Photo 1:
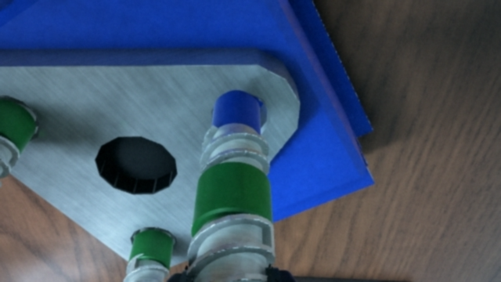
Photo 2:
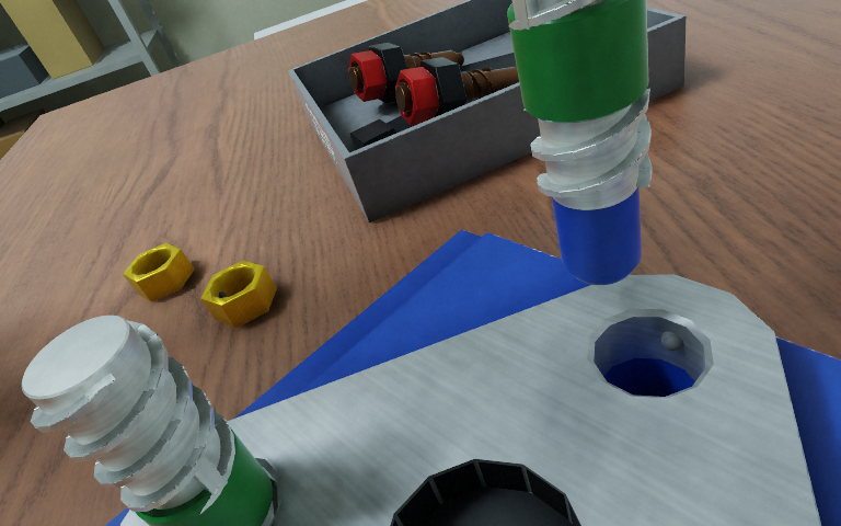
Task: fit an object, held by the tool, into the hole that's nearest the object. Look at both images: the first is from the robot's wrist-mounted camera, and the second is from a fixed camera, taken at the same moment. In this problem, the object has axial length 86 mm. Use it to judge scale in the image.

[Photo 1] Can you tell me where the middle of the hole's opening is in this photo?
[240, 117]

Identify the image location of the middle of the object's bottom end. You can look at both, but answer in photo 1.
[236, 105]

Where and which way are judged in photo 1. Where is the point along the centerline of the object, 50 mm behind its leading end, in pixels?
[232, 220]

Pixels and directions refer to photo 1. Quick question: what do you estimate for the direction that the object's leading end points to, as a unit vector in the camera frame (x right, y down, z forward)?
[-0.01, -0.65, 0.76]

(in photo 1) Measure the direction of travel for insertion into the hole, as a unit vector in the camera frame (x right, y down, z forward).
[-0.03, -0.63, 0.77]

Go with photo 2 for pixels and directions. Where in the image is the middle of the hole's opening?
[647, 349]

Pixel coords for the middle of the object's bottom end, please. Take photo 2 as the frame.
[601, 264]

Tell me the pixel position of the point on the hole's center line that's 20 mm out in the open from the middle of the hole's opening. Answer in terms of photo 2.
[646, 276]

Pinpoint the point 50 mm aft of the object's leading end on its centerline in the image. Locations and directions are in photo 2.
[576, 25]

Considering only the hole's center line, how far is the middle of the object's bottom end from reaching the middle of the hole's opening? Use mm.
13 mm

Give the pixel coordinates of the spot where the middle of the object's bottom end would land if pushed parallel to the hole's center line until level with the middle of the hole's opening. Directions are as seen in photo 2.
[605, 308]

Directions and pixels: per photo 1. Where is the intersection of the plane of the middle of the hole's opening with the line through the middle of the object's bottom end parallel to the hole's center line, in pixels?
[236, 85]

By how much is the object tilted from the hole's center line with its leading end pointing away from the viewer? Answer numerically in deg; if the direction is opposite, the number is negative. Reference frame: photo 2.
2

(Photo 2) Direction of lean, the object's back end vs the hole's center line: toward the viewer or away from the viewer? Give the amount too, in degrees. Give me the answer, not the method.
toward, 2 degrees

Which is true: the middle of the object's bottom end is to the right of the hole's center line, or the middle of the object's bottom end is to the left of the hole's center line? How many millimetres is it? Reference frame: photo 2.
left, 8 mm

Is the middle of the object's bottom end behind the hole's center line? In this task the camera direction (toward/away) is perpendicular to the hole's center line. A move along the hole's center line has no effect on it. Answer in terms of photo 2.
yes

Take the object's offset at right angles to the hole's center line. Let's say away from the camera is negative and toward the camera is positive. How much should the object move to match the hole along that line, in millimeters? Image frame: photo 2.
+12 mm

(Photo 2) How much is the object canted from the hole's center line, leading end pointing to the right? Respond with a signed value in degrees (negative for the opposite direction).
1

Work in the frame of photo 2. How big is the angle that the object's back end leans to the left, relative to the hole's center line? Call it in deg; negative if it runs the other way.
1
